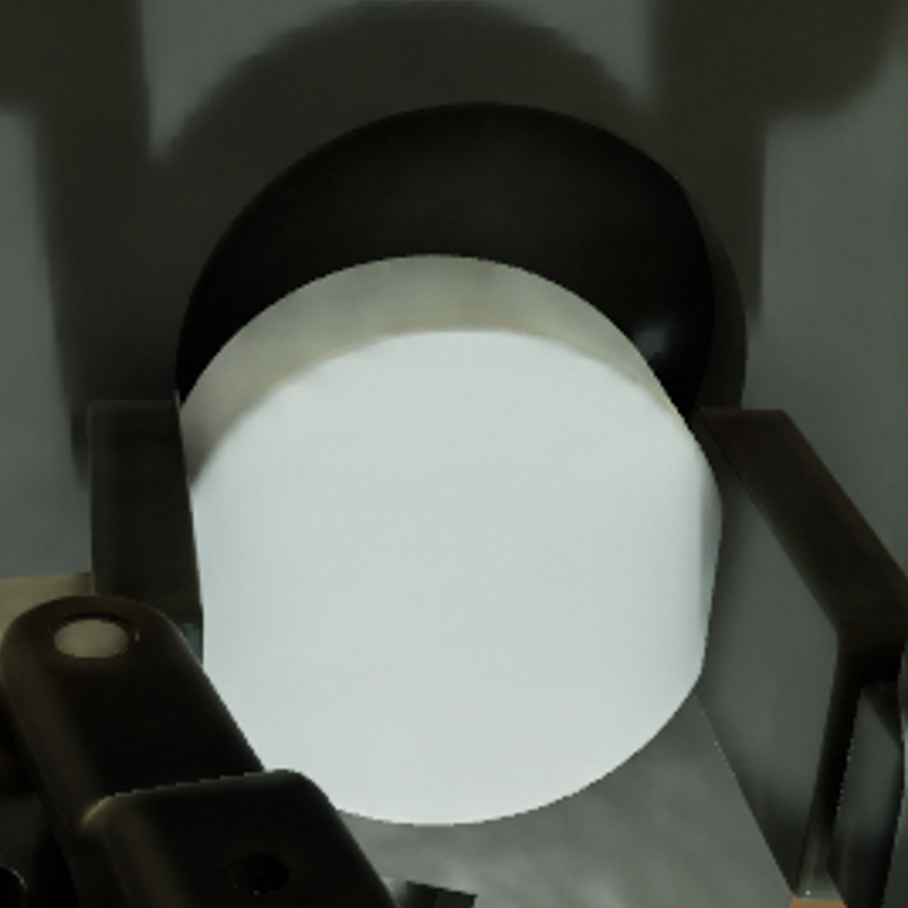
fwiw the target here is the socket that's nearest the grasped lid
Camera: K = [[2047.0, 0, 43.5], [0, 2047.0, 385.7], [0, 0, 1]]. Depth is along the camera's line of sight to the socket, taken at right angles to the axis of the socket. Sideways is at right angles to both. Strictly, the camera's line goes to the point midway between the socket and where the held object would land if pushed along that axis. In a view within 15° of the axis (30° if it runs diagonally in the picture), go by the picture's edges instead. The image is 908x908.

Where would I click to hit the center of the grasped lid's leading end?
(418, 500)

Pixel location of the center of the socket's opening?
(458, 379)

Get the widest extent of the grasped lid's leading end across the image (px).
522 px

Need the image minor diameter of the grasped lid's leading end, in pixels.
465 px

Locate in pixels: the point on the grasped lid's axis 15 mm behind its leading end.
(443, 578)

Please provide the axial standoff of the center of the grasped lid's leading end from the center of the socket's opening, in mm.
1.6 mm

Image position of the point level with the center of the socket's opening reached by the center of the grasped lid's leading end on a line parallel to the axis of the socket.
(415, 492)

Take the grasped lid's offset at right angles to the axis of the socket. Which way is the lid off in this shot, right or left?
It's off to the left.

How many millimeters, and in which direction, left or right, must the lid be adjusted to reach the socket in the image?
6.7 mm, right

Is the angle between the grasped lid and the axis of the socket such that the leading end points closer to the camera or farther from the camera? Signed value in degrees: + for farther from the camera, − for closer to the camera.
2

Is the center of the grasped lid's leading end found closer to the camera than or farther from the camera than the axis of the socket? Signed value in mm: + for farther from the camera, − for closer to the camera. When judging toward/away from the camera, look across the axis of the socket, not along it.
8.7

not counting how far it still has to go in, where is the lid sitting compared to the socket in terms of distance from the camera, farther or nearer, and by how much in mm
farther, 8.7 mm
